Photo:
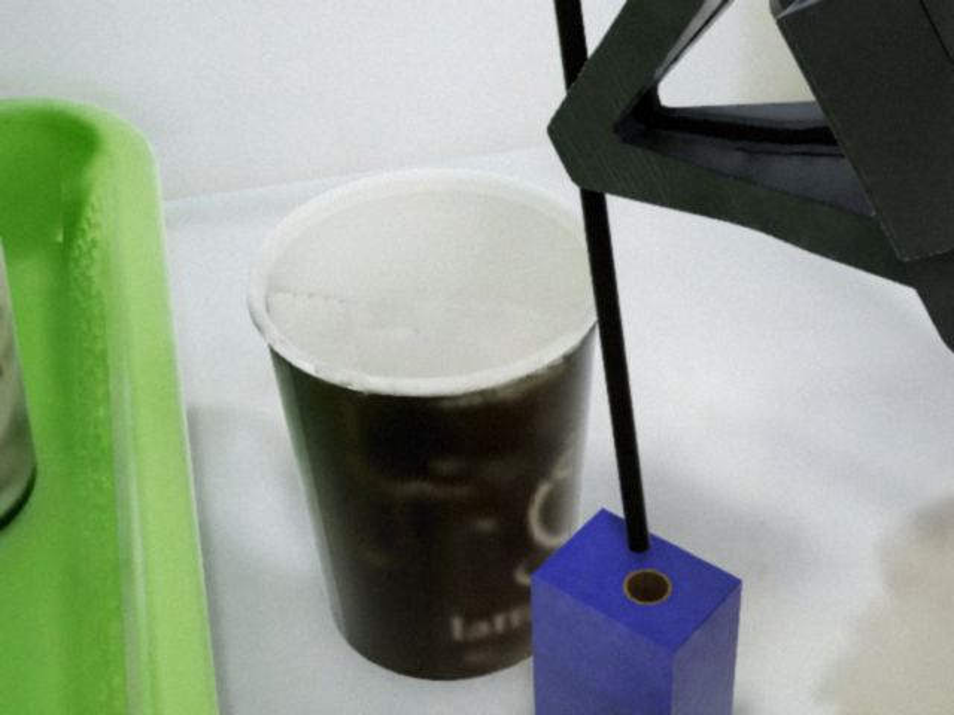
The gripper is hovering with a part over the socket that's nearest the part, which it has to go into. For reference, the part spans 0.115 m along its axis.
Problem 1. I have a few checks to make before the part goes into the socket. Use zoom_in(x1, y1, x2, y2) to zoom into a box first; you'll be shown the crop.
zoom_in(530, 380, 790, 640)
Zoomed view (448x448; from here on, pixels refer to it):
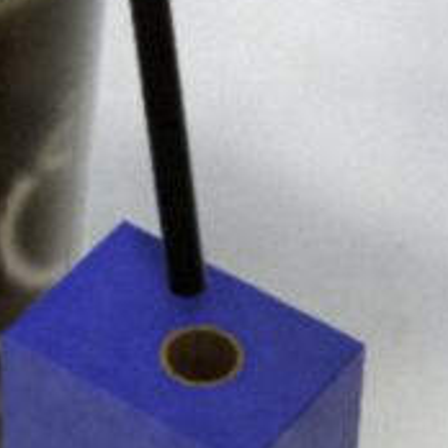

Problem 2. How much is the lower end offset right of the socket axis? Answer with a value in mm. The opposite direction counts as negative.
-1.7

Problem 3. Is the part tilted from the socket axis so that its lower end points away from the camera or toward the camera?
toward

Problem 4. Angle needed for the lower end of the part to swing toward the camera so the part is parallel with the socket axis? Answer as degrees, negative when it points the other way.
-5

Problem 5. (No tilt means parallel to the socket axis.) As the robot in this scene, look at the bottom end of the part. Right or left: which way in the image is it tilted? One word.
right

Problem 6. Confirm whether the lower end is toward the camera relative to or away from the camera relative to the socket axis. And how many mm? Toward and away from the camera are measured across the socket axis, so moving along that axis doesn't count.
8.2 mm away

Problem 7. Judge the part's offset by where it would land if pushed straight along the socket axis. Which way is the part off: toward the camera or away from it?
Away from the camera, 8.2 mm.

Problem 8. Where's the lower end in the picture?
(187, 284)

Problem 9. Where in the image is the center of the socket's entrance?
(201, 355)

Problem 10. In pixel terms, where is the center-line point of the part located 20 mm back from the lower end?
(168, 140)

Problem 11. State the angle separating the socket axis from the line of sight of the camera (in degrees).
43

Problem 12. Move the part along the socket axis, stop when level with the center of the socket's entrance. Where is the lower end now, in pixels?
(187, 300)

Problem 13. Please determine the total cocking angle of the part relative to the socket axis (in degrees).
9
